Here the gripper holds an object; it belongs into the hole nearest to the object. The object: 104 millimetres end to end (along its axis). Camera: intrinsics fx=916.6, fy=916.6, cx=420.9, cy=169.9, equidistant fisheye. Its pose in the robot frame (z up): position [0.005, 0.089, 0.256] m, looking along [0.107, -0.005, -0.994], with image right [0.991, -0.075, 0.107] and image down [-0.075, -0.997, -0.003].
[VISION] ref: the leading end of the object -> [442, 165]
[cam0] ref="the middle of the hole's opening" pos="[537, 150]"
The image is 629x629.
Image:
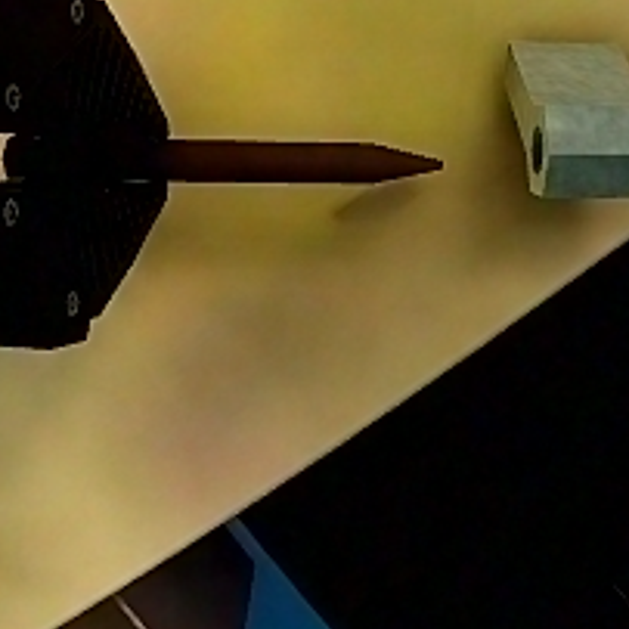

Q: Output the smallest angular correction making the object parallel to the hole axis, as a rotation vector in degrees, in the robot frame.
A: [0, -4, 1]
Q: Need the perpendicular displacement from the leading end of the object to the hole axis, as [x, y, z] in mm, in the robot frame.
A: [0.3, 3.6, -1.5]
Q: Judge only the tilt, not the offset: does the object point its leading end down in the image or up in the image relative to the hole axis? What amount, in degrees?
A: Down, 1°
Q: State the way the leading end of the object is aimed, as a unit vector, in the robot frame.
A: [0.99, -0.09, -0.07]
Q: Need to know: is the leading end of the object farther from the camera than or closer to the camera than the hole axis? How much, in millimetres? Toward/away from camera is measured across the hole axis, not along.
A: Can't tell exactly from this view: probably between 13.0 mm closer and 1.0 mm farther. A closer look or another angle would help.
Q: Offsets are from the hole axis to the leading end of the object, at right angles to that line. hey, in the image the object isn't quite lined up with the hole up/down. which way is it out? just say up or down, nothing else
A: down
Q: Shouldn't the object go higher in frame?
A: Yes
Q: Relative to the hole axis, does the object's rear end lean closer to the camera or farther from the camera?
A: Closer
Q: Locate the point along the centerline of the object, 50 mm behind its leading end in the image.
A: [228, 161]
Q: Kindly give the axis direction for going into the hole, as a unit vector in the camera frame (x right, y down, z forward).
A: [0.99, 0.00, 0.11]
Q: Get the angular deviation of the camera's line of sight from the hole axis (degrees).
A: 77°
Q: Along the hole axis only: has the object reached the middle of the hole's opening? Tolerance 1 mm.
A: No
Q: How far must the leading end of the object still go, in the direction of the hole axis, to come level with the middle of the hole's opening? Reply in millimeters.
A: 23.2 mm
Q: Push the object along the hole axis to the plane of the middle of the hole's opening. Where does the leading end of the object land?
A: [538, 165]
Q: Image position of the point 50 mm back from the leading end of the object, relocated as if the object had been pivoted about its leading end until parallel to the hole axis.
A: [229, 164]
